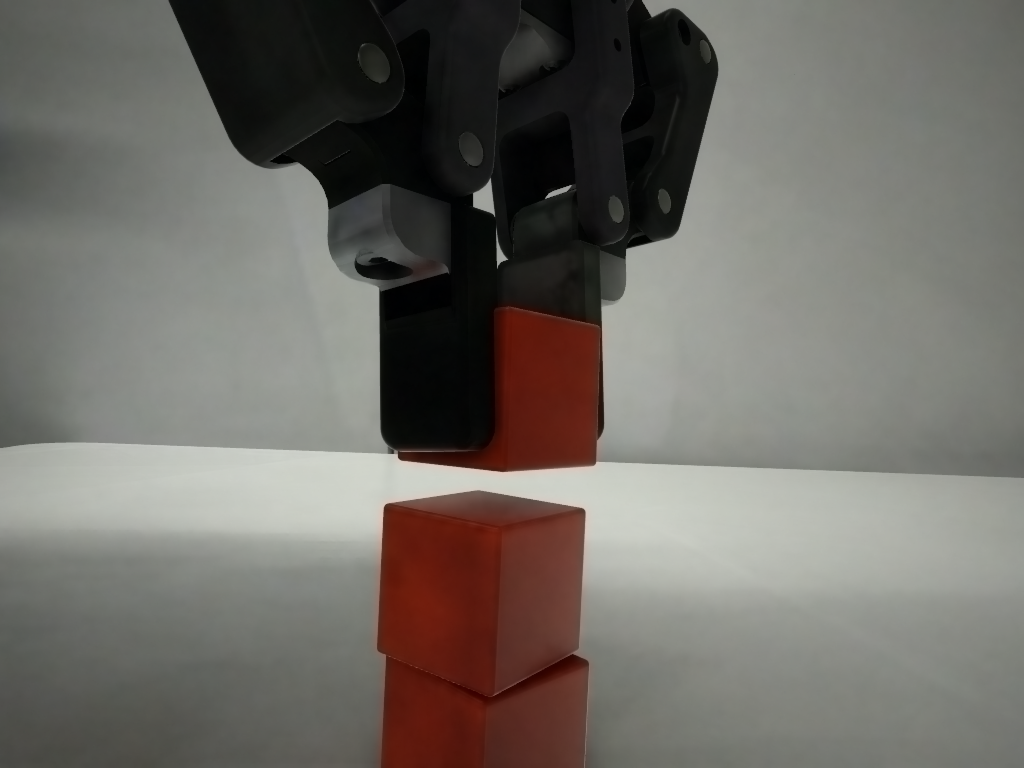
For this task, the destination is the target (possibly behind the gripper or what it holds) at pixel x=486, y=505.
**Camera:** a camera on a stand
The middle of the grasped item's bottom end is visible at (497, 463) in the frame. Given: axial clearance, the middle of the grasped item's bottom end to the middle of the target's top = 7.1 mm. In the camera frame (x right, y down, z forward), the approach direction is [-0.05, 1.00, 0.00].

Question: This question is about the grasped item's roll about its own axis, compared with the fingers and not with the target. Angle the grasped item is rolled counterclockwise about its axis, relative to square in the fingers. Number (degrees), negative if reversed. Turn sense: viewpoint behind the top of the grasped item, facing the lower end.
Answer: 2.2
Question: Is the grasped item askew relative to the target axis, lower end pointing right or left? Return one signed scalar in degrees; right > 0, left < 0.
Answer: 0.7
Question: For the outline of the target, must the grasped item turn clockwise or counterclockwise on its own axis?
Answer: Counterclockwise
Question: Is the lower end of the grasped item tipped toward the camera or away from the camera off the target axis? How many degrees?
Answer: Toward, 2.4 degrees
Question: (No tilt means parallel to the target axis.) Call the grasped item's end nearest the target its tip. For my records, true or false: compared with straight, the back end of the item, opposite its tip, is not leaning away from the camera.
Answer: False
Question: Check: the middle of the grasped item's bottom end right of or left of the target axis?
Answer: Right
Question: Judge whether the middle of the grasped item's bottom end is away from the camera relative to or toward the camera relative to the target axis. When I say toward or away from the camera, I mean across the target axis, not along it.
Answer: Away
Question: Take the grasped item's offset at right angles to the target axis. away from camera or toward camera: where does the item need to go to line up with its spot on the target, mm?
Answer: toward camera, 2.5 mm
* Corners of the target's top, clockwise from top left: (380, 502), (477, 488), (588, 507), (499, 528)
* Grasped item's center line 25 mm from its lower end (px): (502, 323)
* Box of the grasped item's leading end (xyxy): [395, 456, 598, 472]
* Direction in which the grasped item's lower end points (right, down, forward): [-0.03, 1.00, -0.04]
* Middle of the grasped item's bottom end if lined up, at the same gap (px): (488, 465)
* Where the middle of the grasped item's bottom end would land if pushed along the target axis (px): (495, 503)
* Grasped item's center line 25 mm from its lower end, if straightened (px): (504, 323)
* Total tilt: 2.5 degrees
